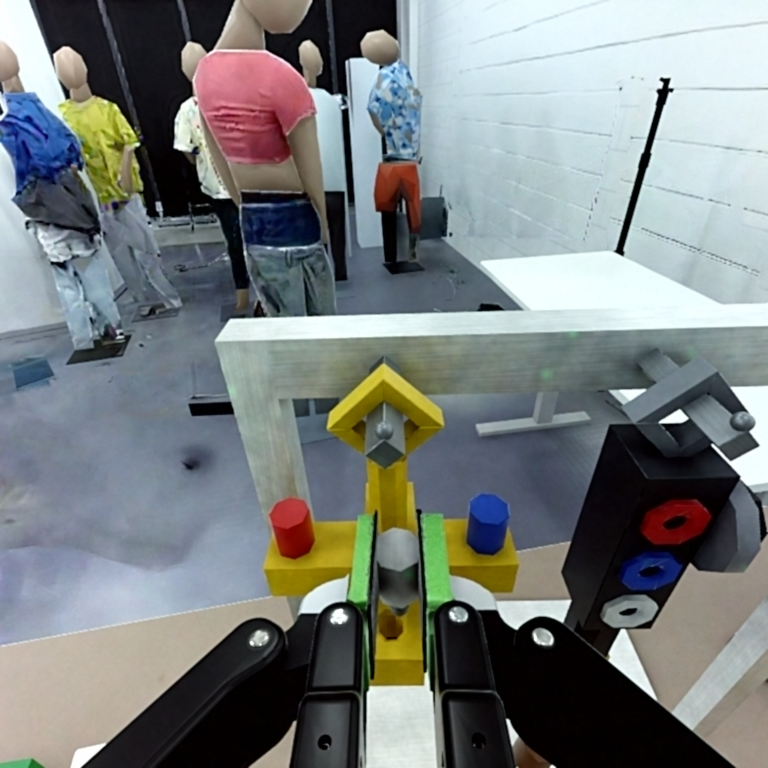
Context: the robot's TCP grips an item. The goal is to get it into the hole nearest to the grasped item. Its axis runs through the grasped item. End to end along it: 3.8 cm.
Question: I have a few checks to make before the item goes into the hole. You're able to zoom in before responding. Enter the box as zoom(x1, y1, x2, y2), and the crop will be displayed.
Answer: zoom(340, 550, 460, 670)
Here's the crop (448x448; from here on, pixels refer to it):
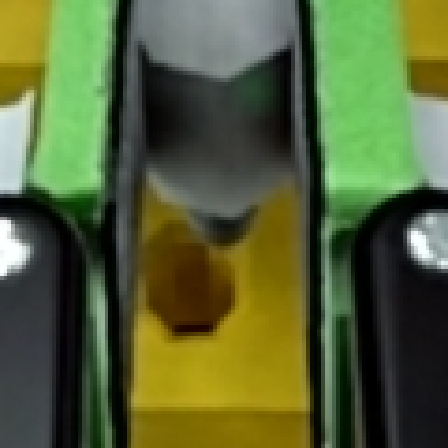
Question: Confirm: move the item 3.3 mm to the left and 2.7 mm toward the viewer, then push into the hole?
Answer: Yes. It's already straight, so go ahead.
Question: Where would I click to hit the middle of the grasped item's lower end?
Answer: (222, 234)
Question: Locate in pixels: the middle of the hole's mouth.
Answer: (190, 280)
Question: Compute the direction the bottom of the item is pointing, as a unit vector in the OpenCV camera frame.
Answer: [0.04, 0.84, 0.53]
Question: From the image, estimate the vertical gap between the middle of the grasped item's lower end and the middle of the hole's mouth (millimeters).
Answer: 3.3
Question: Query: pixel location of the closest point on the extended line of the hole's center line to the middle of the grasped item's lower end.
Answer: (190, 262)
